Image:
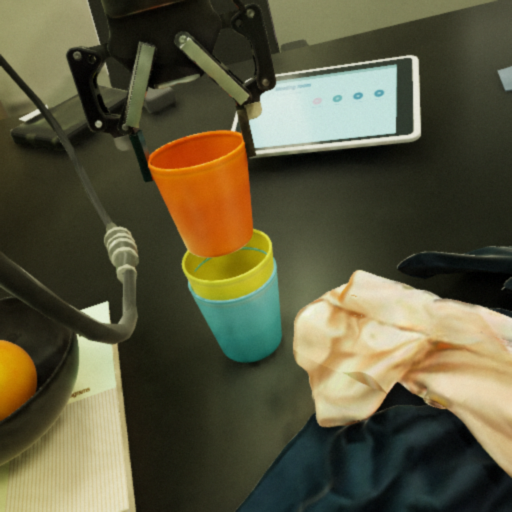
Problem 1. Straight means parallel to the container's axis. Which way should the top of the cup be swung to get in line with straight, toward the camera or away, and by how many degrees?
Toward the camera, 5°
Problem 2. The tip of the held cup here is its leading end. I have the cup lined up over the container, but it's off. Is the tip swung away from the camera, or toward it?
Toward the camera.
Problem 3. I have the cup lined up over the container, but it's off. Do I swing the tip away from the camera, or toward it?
Away from the camera.
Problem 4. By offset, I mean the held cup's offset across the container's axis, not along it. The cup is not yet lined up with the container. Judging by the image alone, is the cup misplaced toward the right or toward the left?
Toward the left
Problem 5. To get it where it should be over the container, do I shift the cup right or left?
right
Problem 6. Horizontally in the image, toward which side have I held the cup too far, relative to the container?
The left.
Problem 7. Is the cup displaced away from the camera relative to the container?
Yes
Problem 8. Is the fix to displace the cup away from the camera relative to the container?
No
